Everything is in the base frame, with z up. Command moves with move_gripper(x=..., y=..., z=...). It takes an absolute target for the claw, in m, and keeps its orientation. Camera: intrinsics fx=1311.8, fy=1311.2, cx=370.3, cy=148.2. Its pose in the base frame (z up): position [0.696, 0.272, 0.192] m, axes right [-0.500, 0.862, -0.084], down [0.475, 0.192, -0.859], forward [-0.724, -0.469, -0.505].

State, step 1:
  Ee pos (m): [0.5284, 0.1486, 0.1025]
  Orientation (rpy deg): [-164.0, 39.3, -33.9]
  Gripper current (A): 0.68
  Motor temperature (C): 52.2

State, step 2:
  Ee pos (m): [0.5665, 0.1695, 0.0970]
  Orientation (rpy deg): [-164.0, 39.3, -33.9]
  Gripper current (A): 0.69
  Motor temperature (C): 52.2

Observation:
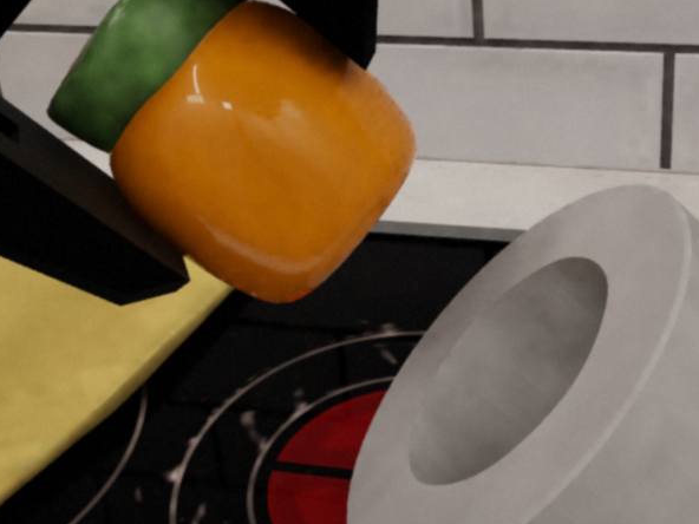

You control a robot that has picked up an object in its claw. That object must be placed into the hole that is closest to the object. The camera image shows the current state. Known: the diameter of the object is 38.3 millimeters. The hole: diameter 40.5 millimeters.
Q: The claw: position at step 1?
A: [0.5284, 0.1486, 0.1025]
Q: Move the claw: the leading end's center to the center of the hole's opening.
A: move_gripper(x=0.5675, y=0.1932, z=0.0799)
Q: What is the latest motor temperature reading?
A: 52.2 C
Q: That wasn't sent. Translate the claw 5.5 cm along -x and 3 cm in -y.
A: move_gripper(x=0.5115, y=0.1395, z=0.0970)
